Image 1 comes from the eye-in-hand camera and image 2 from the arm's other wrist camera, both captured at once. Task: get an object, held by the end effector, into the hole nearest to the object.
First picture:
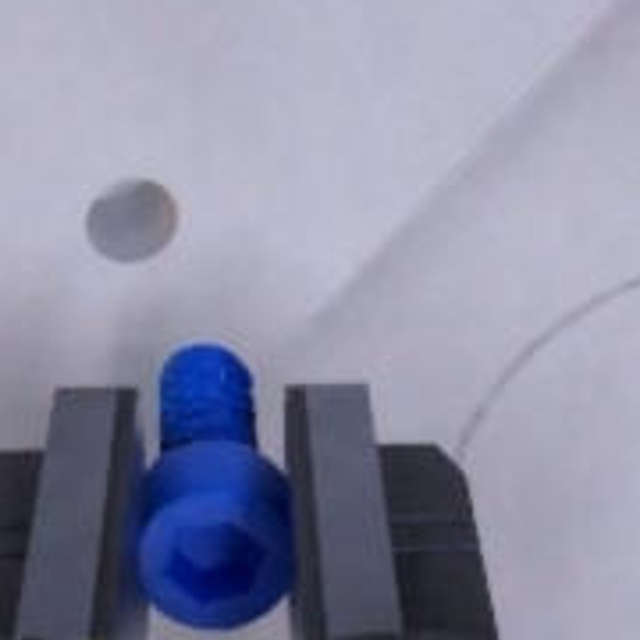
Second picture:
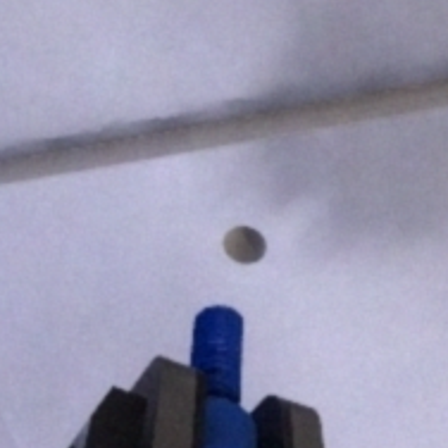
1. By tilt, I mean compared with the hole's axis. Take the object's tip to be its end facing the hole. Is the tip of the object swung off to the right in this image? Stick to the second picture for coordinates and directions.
No.
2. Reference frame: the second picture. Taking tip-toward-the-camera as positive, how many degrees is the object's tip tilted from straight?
5 degrees
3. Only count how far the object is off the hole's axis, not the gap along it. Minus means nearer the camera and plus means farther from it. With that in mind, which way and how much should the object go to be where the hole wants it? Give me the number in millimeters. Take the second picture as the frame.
+2.7 mm
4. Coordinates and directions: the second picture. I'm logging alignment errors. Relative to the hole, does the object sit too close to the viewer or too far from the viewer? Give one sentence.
It sits too close to the viewer.
